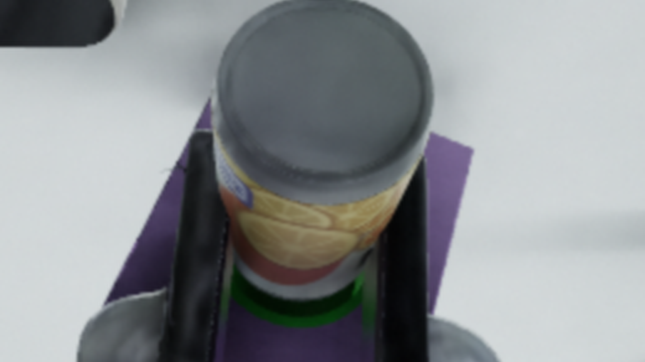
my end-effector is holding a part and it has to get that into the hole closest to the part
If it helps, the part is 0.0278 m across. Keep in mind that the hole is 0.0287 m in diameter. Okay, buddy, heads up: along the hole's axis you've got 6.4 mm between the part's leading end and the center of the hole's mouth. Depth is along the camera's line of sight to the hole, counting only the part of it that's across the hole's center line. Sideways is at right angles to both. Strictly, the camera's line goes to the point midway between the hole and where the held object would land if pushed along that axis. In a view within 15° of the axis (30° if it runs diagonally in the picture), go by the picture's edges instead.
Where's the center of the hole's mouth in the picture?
(296,242)
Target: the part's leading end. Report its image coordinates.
(299,227)
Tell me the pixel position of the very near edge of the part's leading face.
(267,295)
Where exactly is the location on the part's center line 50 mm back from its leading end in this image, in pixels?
(326,85)
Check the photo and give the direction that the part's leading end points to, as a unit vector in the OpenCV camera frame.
[-0.08, 0.44, 0.90]
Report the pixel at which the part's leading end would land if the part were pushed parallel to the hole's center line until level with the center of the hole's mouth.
(292,242)
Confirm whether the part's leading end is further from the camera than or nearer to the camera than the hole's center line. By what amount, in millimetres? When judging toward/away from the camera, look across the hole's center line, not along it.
Nearer, 0.4 mm
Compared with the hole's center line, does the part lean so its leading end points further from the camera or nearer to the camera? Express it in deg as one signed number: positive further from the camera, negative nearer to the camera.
+8.4
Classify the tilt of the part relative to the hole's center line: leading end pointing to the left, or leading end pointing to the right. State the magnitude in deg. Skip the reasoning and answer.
Right, 5.0°
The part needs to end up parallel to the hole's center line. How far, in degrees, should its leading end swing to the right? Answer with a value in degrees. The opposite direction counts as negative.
-5.0
